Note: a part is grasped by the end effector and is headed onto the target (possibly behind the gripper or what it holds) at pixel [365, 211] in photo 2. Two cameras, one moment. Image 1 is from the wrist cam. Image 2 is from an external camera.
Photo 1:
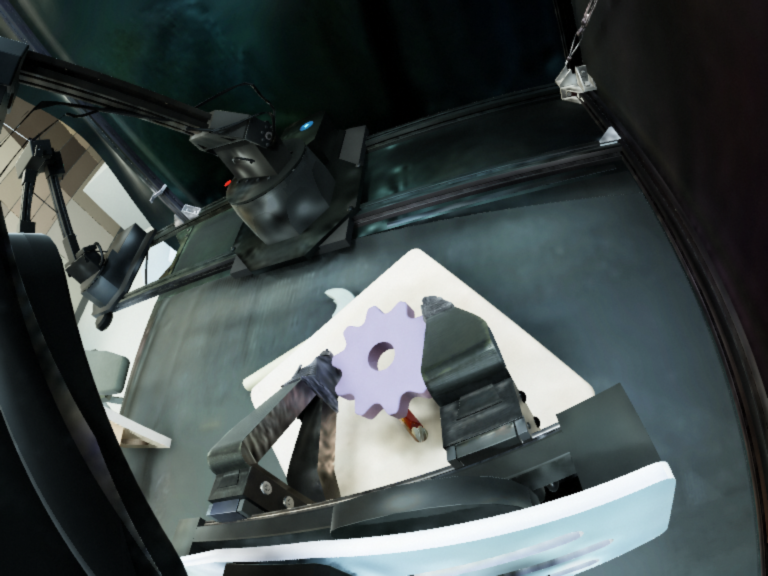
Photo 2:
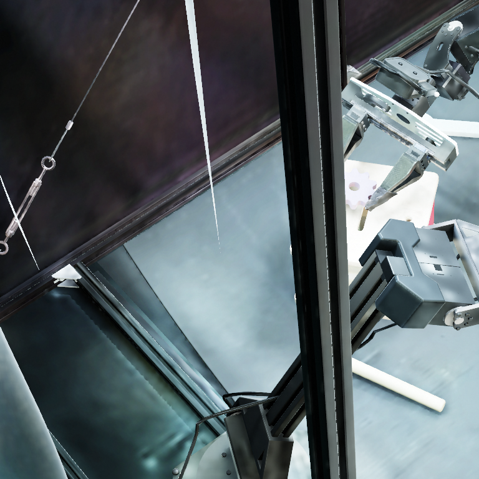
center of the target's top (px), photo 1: (390, 400)
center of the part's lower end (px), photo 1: (390, 362)
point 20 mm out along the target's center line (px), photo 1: (374, 387)
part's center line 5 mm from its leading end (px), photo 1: (385, 359)
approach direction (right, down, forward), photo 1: [0.40, 0.56, 0.73]
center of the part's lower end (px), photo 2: (353, 190)
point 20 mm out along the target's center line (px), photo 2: (365, 200)
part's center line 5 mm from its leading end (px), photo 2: (354, 188)
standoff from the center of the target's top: 31.3 mm
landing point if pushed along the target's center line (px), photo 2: (354, 207)
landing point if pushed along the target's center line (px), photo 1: (414, 386)
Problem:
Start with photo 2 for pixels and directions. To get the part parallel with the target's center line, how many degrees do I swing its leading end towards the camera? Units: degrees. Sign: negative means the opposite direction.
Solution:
1.5
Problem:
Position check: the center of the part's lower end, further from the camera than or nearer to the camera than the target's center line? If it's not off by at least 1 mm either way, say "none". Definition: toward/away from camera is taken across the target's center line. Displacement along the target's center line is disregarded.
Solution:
further
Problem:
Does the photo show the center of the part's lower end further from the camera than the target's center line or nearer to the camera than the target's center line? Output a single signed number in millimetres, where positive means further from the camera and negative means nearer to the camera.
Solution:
6.4
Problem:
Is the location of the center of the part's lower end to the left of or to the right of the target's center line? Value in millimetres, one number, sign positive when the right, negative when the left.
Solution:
-12.9
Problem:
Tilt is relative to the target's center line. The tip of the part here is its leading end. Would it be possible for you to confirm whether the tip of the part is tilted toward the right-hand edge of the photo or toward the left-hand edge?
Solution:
It is tilted toward the left-hand edge.
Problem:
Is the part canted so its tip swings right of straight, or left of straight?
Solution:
Left
